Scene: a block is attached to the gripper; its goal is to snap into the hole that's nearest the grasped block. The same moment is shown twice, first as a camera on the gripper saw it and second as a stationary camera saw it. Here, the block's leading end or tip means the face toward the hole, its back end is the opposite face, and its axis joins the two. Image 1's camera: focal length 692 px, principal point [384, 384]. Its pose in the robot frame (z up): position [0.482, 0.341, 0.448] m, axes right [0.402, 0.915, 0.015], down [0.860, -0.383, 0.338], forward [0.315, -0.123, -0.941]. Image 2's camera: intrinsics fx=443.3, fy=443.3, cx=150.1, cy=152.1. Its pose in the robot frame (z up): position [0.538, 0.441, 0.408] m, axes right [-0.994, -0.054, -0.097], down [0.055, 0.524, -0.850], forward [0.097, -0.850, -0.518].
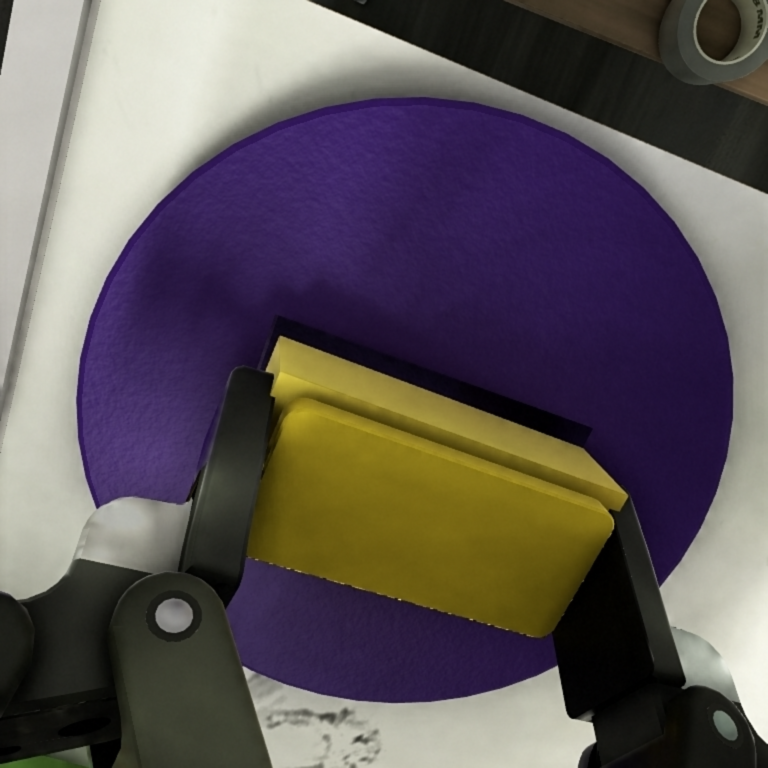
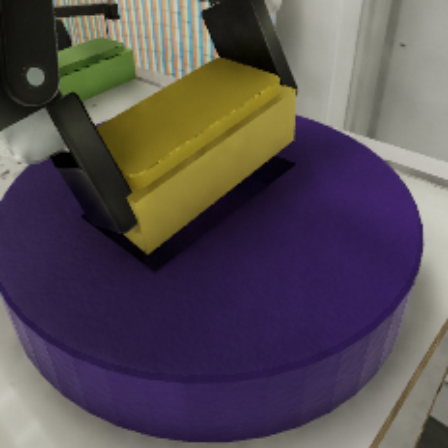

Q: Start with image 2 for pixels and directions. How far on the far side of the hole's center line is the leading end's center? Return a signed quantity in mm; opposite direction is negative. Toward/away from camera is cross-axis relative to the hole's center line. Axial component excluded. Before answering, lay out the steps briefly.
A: Image 2: leading end at [191, 169], hole at [193, 188]
Image 1: leading end at [406, 467], hole at [406, 449]
Let g be the gap along the axis, d the offset away from image 2's camera, and s the offset to the right in image 2
s ≈ -0.2 mm
In image 2 it looks 6.2 mm out along the axis: 0.81 g + 0.59 d = 6.2
In image 1 it looks -0.4 mm across the axis (right is positive): -0.95 d - 0.31 s = -0.4
Solving: g = 7.3 mm, d = 0.5 mm
So: 0.5
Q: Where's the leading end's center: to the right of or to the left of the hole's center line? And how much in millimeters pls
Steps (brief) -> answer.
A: Leading end at [191, 169], hole at [193, 188]
Gap along the axis ≈ 7.4 mm
Pushed straight in, it lands at [192, 188]
Its miss has a component of 0.6 px to the left
Scale that way ≈ 3.05 px/mm
Offset = 0.6 / 3.05 = 0.2 mm
So: Left, 0.2 mm
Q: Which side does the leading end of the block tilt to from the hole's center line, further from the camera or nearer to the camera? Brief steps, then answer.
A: If it were straight, the block would be seen about 56° from end-on
It's seen about 50° from end-on
Its back end leans 56 - 50 = 6° nearer to the camera, so its leading end points further from the camera
So: Further
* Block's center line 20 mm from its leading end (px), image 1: [427, 522]
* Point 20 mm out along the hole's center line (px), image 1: [412, 498]
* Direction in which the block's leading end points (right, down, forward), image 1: [-0.14, -0.34, 0.93]
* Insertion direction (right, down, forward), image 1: [-0.02, -0.34, 0.94]
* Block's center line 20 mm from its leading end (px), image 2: [184, 117]
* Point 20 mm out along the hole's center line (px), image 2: [190, 135]
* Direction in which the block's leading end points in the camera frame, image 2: [0.16, 0.78, 0.61]
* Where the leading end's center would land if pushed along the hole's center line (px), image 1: [405, 451]
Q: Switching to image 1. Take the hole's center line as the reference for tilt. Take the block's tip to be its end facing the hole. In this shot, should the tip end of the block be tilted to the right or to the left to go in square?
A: It should be tilted to the right.
